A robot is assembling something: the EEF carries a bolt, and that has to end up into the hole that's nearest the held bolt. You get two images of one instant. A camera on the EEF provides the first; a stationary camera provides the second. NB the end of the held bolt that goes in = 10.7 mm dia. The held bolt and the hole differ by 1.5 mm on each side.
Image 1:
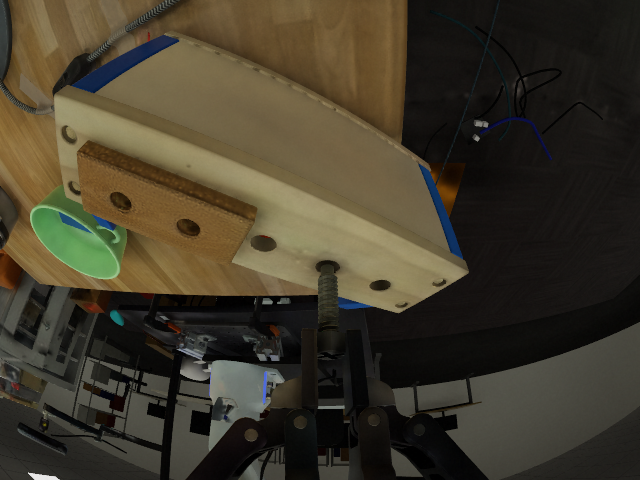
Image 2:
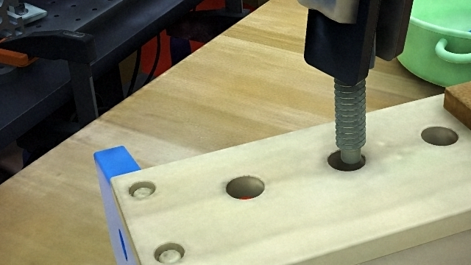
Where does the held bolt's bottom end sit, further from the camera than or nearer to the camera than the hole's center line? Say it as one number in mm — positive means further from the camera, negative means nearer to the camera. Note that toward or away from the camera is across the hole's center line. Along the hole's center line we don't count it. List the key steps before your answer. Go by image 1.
Image 1: leading end at [327, 267], hole at [327, 267]
Image 2: leading end at [351, 158], hole at [346, 159]
Let g be the gap along the axis, d the offset away from image 1's camera, and s the offset to the right in image 1
s ≈ -0.1 mm
In image 1 it looks -0.1 mm out along the axis: 0.83 g + 0.55 d = -0.1
In image 2 it looks 1.7 mm across the axis (right is positive): -0.87 d - 0.49 s = 1.7
Solving: g = 1.1 mm, d = -1.9 mm
Answer: -1.9

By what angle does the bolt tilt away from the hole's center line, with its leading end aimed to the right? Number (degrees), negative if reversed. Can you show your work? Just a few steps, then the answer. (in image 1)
Leading end at [327, 267]
50 mm back along its center line: [329, 353]
If it were straight, that would be at [327, 352]
The difference has a component of 2.4 px to the right
At about 2.07 px/mm, that's 2.4 / 2.07 = 1.2 mm
Its tail end leans asin(1.2 / 50) = 1° that way, so its leading end points to the left
Answer: -1

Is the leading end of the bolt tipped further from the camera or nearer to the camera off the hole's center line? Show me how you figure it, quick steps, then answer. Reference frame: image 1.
Leading end at [327, 267]
50 mm back along its center line: [329, 353]
If it were straight, that would be at [327, 352]
The difference has a component of 0.8 px further from the camera
At about 0.55 px/mm, that's 0.8 / 0.55 = 1.5 mm
Its tail end leans asin(1.5 / 50) = 2° that way, so its leading end points nearer to the camera
Answer: Nearer
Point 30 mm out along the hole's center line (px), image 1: [327, 315]
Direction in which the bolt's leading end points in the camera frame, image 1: [-0.01, -0.79, 0.61]
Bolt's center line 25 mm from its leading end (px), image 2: [350, 101]
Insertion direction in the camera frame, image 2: [0.06, 0.84, 0.54]
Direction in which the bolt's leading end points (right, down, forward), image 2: [0.10, 0.84, 0.54]
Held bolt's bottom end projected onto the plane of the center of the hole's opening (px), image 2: [351, 161]
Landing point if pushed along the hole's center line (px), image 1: [327, 265]

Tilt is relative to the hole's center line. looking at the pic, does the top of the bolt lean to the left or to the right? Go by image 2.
left

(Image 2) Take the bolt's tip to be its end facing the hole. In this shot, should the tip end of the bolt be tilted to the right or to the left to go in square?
It should be tilted to the left.
